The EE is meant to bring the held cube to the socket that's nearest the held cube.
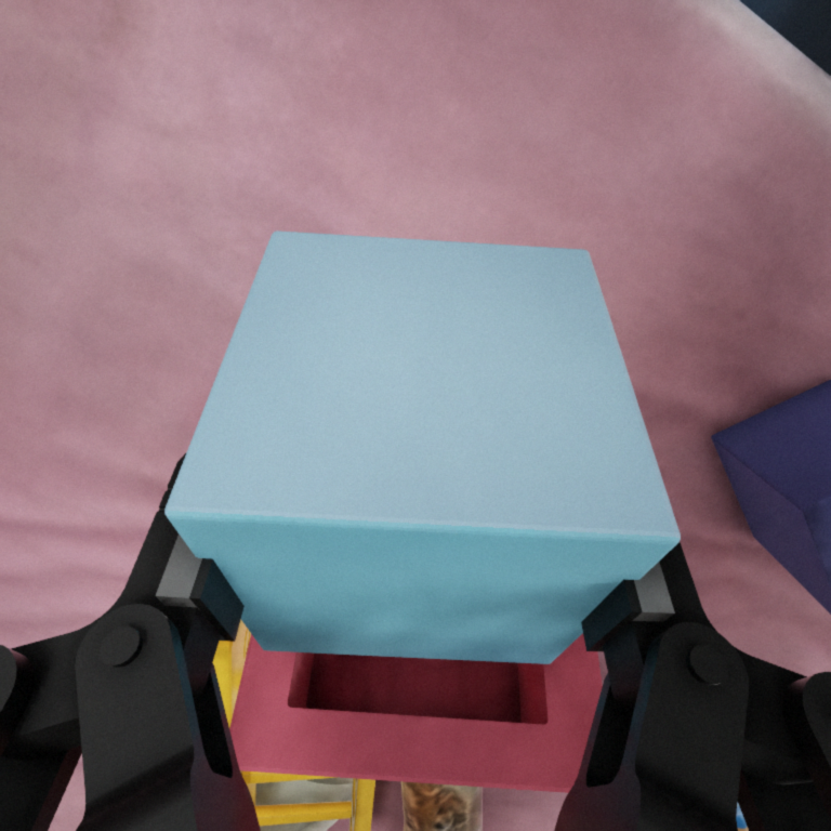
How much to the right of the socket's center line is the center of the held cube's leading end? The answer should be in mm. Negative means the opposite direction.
-5.6

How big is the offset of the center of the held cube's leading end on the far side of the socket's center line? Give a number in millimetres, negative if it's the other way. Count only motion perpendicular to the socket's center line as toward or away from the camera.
7.8

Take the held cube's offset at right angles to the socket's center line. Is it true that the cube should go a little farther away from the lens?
No

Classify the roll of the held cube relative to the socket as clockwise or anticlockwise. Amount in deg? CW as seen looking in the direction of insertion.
anticlockwise, 1.1°

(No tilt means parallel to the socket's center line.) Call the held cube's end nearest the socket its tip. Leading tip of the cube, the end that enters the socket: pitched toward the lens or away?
Toward the lens

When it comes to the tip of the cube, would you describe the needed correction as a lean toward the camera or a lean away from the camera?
Away
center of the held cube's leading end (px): (412, 526)
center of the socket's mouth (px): (423, 584)
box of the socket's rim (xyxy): [286, 476, 548, 724]
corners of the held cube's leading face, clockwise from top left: (309, 424), (522, 435), (551, 665), (261, 651)
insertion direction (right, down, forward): [-0.04, 0.57, 0.82]
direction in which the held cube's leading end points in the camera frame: [-0.05, 0.63, 0.78]
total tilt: 4.3°
